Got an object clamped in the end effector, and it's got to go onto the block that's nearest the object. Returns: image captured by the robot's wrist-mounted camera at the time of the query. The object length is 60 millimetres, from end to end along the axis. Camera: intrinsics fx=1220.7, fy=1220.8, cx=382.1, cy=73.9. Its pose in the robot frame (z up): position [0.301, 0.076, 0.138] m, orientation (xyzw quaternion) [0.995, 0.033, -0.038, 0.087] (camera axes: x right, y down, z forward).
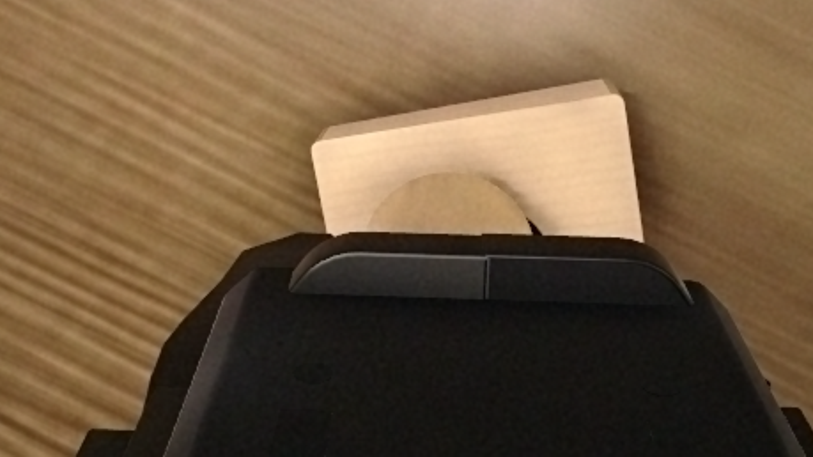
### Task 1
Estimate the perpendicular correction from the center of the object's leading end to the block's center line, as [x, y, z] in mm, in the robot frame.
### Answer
[5.9, -2.1, 0.0]
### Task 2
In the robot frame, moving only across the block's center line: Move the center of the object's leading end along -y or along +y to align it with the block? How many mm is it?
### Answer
-y, 2 mm
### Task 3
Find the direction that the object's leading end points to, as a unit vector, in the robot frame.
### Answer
[-0.04, 0.01, -1.00]
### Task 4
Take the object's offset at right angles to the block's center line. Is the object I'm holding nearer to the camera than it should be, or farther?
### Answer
It's nearer than it should be.
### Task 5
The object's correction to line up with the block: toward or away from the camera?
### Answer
Away
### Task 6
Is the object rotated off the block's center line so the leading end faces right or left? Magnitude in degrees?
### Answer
Left, 2°
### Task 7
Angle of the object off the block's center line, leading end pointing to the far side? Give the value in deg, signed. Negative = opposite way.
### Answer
-1
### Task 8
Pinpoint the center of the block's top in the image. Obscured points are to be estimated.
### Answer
(488, 262)
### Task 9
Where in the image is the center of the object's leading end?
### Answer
(448, 255)
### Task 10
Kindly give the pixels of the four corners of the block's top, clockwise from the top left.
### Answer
(308, 141), (623, 91), (667, 381), (362, 422)
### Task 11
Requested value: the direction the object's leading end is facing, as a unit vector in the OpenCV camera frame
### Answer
[0.04, -0.18, 0.98]
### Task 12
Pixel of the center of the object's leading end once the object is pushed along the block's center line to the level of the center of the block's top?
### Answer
(449, 245)
